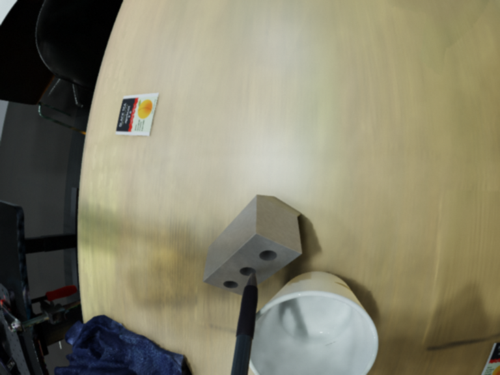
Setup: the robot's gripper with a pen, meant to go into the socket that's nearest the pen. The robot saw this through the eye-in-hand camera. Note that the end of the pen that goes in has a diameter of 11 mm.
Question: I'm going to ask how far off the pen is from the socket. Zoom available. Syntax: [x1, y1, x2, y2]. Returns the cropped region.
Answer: [210, 230, 310, 330]
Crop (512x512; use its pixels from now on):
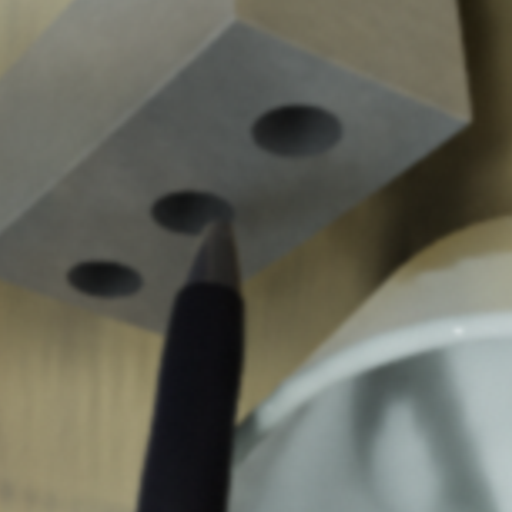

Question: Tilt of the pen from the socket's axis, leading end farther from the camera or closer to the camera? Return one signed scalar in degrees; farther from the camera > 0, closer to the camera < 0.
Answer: 8

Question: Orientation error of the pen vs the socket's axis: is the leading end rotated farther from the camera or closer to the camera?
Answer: Farther

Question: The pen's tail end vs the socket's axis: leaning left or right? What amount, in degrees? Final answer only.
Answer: Left, 5°

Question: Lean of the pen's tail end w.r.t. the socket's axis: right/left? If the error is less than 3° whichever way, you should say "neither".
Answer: Left
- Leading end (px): (219, 227)
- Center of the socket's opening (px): (192, 213)
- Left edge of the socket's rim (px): (151, 211)
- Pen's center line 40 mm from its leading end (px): (187, 461)
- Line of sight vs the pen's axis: 50°
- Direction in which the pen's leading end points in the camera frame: [0.11, -0.51, 0.86]
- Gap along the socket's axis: 1 mm
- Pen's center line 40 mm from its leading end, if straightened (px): (211, 481)
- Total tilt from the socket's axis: 9°
